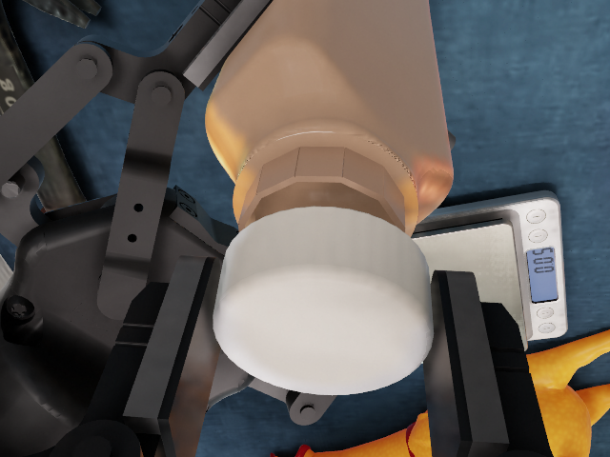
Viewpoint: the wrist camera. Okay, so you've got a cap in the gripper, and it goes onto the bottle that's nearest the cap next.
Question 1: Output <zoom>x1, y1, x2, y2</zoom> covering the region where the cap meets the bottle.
<zoom>180, 70, 480, 370</zoom>
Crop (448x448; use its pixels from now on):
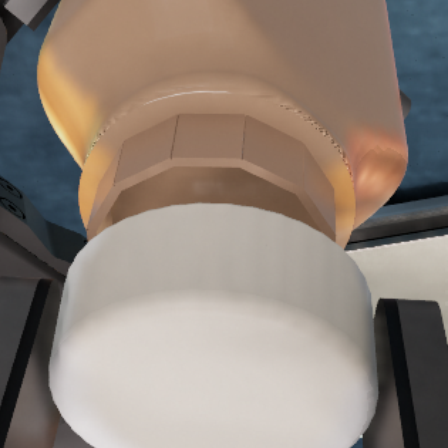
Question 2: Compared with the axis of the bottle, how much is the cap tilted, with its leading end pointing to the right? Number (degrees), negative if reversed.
-1
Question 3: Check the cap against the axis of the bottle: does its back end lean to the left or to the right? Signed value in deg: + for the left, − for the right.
-1
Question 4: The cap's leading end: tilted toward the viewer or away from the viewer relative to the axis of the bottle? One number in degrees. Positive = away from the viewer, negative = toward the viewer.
-7
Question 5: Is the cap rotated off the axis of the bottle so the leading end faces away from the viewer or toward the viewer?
toward
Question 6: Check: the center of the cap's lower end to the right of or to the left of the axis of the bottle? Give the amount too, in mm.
1.6 mm right
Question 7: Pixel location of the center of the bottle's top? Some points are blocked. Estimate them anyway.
(211, 257)
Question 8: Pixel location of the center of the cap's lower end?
(217, 308)
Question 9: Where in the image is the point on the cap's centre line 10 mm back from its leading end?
(213, 371)
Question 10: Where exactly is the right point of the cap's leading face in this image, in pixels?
(372, 322)
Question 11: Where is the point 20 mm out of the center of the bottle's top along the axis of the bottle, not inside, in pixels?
(200, 364)
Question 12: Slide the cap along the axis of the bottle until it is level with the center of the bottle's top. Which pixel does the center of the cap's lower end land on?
(222, 260)
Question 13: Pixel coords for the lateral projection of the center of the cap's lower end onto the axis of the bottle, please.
(206, 306)
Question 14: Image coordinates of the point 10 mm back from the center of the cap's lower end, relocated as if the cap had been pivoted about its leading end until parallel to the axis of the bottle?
(213, 365)
